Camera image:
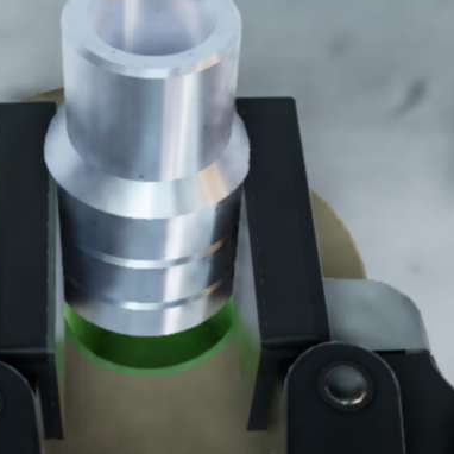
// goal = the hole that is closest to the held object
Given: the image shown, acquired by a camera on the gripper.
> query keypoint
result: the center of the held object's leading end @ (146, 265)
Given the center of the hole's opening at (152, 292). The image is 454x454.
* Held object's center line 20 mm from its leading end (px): (148, 160)
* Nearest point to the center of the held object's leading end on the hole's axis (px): (146, 240)
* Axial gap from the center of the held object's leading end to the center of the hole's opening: 12.6 mm
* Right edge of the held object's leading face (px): (238, 260)
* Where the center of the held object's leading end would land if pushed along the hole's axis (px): (151, 316)
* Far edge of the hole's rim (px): (144, 224)
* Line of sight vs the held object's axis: 40.9°
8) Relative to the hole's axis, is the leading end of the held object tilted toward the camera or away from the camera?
Toward
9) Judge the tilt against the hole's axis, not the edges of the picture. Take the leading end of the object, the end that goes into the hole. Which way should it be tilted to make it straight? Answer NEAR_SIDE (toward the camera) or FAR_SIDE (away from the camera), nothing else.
FAR_SIDE
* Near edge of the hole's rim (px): (160, 368)
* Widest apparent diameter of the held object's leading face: 187 px
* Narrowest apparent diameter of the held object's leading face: 141 px
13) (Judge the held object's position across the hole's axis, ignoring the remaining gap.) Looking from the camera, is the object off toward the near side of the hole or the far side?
Near side
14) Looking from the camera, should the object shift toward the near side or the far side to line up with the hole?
Far side
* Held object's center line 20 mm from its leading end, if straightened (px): (135, 168)
